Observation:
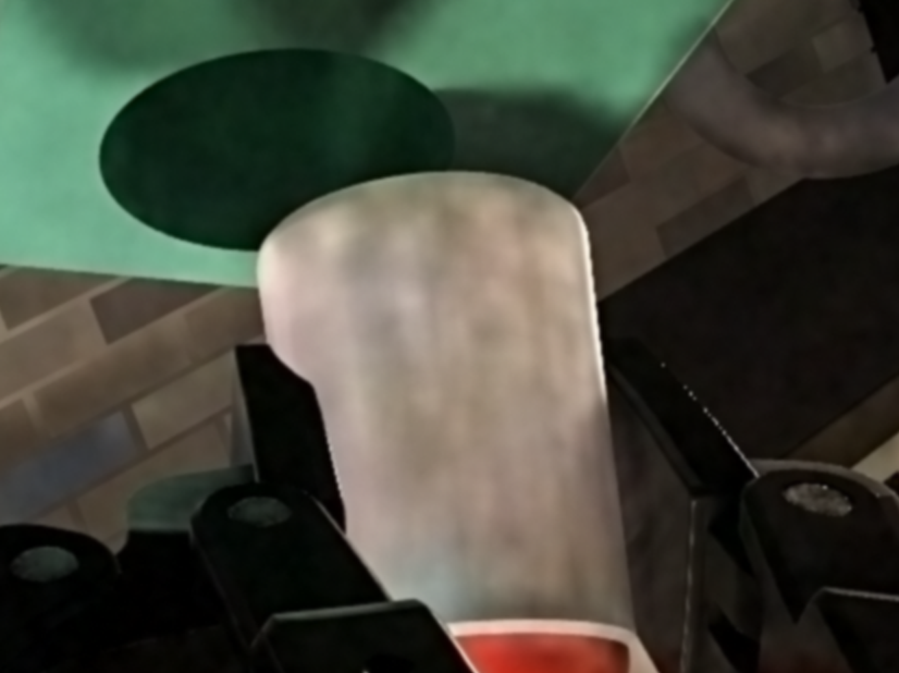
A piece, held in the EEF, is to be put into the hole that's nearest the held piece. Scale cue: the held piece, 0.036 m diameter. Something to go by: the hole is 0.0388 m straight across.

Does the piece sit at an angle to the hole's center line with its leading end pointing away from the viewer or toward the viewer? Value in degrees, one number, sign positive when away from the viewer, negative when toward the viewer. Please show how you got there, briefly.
If it were straight, the piece would be seen about 59° from end-on
It's seen about 66° from end-on
Its back end leans 66 - 59 = 7° away from the viewer, so its leading end points toward the viewer
=> -7
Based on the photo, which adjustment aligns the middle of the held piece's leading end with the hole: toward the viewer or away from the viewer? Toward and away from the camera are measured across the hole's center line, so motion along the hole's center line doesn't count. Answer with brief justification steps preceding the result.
Leading end at (416, 237), hole at (275, 159)
Gap along the axis ≈ 5.9 mm
Pushed straight in, it lands at (410, 192)
Its miss has a component of 46.5 px away from the viewer
Scale that way ≈ 4.94 px/mm
Offset = 46.5 / 4.94 = 9.4 mm
=> Toward
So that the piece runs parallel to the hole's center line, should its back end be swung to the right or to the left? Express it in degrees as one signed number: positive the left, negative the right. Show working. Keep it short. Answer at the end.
Leading end at (416, 237)
30 mm back along its center line: (450, 502)
If it were straight, that would be at (449, 490)
The difference has a component of 1.7 px to the right
At about 10.03 px/mm, that's 1.7 / 10.03 = 0.2 mm
Its back end leans asin(0.2 / 30) = 0° that way
=> 0
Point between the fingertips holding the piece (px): (423, 423)
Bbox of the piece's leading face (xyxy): [257, 164, 580, 297]
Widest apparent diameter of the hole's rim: 356 px
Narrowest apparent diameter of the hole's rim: 201 px
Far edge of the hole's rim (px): (290, 249)
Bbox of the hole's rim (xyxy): [100, 49, 455, 250]
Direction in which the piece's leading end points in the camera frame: [-0.03, -0.89, 0.45]
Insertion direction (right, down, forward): [0.00, -0.83, 0.55]
